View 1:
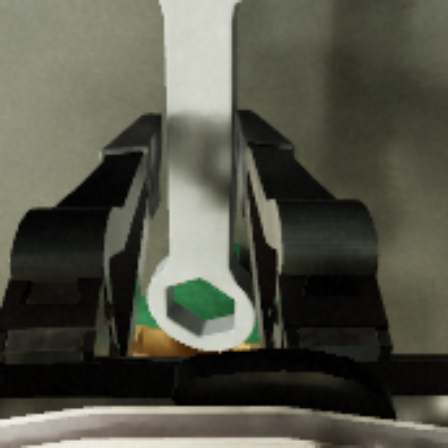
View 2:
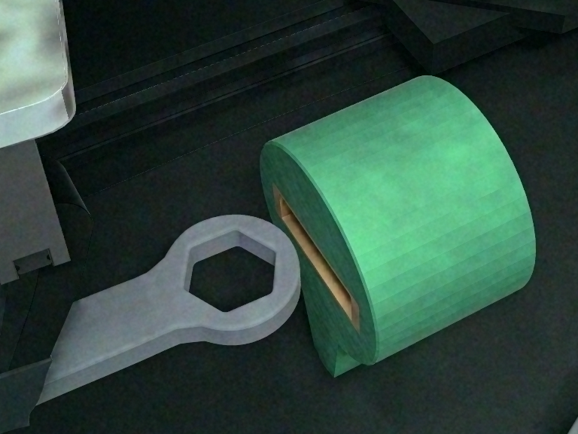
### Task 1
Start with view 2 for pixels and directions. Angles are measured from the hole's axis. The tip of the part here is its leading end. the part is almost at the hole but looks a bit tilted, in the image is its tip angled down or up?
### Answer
its tip is angled down.

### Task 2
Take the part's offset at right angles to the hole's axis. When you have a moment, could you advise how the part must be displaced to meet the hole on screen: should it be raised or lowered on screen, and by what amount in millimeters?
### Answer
Lowered, 3.7 mm

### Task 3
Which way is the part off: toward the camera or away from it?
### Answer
Away from the camera, 3.0 mm.

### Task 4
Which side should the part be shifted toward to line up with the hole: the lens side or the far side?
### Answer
the lens side
